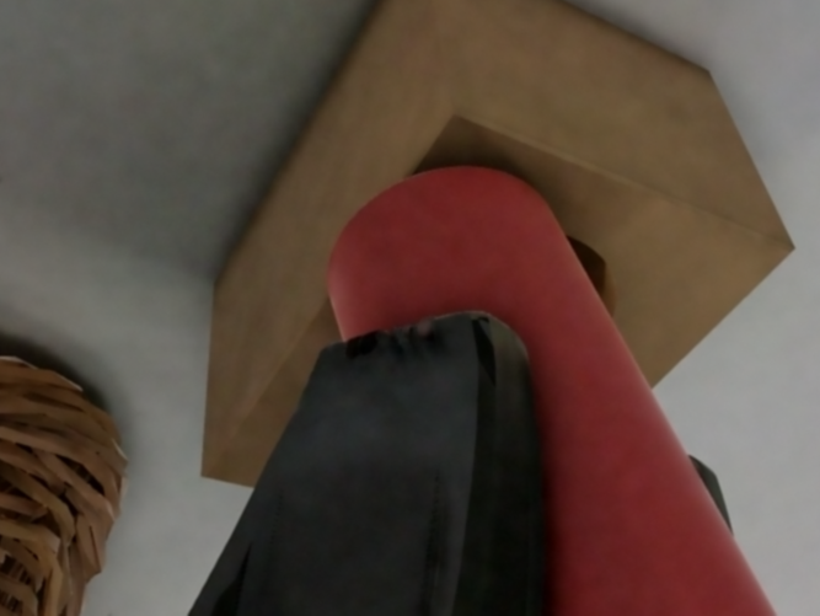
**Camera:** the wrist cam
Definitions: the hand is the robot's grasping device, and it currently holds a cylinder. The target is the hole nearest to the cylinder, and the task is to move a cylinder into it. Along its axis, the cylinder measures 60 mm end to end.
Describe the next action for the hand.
Swing the cylinder's back end 9 degrees left, pivoting on its leading end. Move the cylinder 0.0066 m right and 0.0148 m to the far side. Then push it straight in.

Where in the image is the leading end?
(443,261)

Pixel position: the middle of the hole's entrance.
(505,310)

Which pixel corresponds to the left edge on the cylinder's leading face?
(327,295)

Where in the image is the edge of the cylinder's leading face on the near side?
(425,169)

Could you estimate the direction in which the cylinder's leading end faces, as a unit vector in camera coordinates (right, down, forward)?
[-0.26, -0.65, 0.72]

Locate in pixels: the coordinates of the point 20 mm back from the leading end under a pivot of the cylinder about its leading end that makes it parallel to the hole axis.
(462,390)

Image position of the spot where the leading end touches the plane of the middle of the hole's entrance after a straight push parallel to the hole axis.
(440,239)
